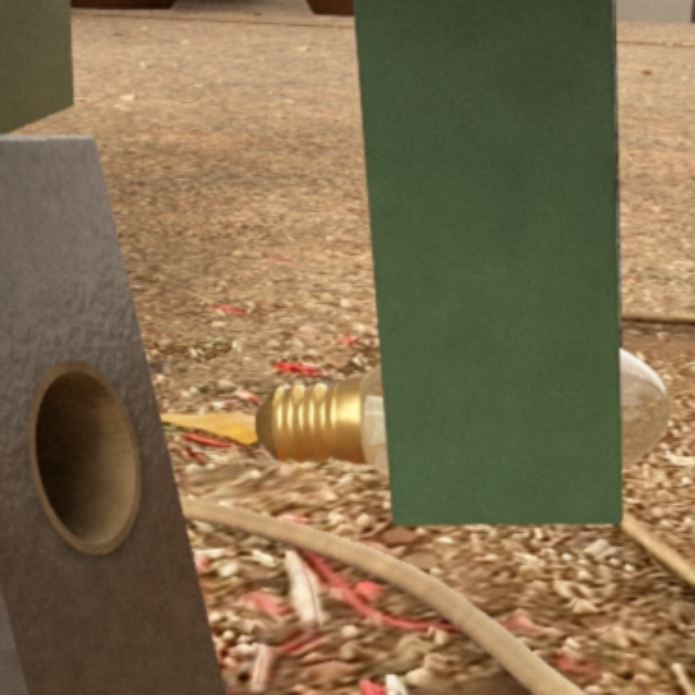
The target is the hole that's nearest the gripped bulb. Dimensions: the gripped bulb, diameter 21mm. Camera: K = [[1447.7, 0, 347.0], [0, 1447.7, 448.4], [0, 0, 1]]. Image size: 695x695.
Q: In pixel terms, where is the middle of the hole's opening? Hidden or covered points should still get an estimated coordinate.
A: (88,457)
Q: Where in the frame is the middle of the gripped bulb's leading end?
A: (257,425)
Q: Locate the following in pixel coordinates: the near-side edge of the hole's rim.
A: (37,465)
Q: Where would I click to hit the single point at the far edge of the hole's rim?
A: (133,449)
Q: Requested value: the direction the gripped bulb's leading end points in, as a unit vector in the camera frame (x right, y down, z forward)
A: [-0.98, 0.04, 0.22]
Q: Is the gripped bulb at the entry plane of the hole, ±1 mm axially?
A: No
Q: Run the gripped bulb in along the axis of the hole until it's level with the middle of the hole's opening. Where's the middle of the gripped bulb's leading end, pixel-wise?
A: (87,455)
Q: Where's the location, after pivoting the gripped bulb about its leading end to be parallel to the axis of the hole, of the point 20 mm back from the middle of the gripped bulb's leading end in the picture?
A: (414,398)
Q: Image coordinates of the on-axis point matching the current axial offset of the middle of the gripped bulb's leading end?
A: (258,427)
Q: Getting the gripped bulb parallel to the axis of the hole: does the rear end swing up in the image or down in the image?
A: Up
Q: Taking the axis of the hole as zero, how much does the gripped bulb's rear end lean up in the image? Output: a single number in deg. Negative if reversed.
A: -7
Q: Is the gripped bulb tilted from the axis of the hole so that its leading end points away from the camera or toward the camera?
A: Toward
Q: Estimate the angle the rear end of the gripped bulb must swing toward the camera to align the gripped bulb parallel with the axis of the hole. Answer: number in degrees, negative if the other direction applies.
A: 10
